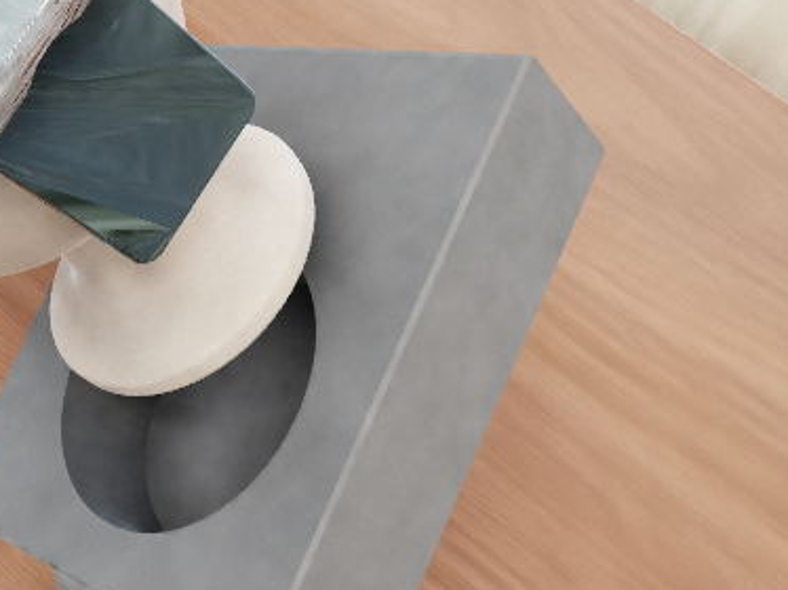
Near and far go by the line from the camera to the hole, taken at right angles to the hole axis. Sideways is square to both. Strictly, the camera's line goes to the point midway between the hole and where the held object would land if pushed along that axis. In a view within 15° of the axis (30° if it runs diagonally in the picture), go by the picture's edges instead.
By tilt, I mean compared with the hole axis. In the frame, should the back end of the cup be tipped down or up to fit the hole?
down
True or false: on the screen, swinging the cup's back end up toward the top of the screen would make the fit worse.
True
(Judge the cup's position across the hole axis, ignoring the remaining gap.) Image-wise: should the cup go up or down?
Down
